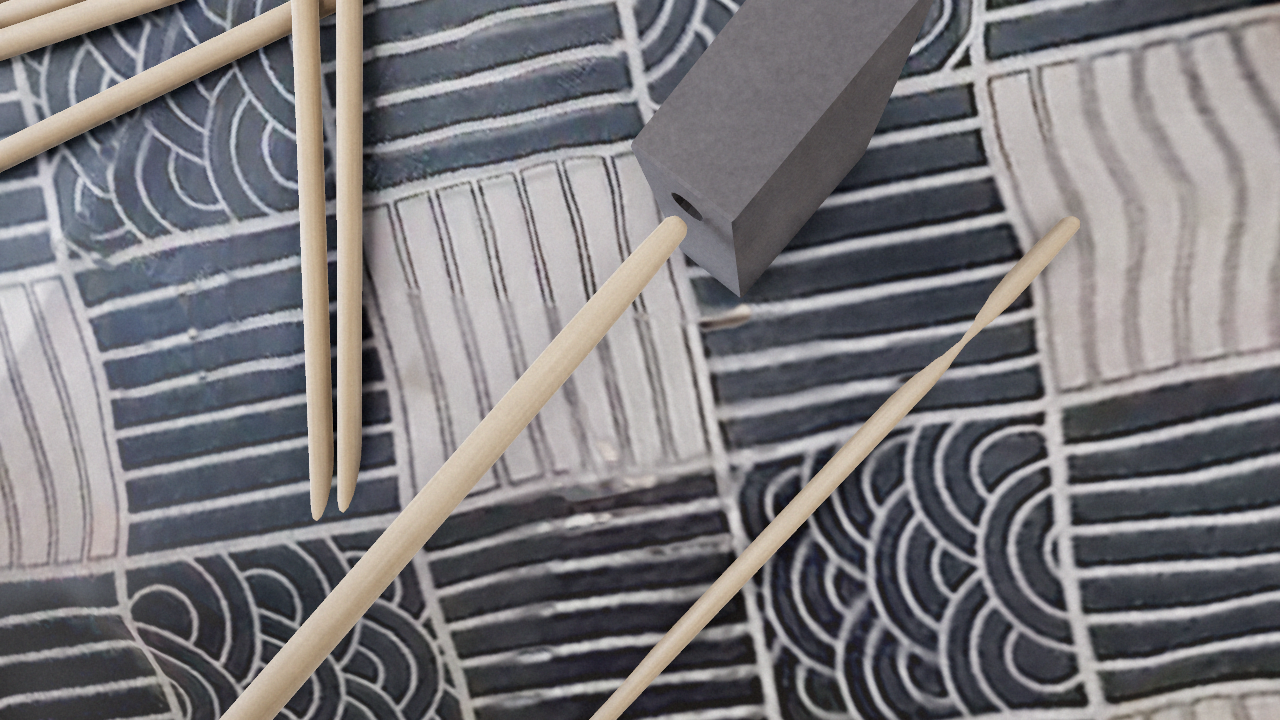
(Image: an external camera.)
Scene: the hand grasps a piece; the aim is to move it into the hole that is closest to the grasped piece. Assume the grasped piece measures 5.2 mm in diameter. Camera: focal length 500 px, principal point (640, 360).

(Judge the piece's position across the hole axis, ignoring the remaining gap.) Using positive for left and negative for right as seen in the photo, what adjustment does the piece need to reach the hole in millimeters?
+0.6 mm
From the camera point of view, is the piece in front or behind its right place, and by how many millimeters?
In front, 2.1 mm
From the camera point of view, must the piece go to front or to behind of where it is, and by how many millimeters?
To behind, 2.1 mm
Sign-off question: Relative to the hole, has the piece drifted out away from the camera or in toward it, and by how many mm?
In toward the camera, 2.1 mm
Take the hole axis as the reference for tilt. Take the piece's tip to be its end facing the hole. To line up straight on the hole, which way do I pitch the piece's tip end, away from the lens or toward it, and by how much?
Toward the lens, 11°
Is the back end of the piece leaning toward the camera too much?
Yes
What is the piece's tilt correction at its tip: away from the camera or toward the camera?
The tip needs 11° toward the camera.
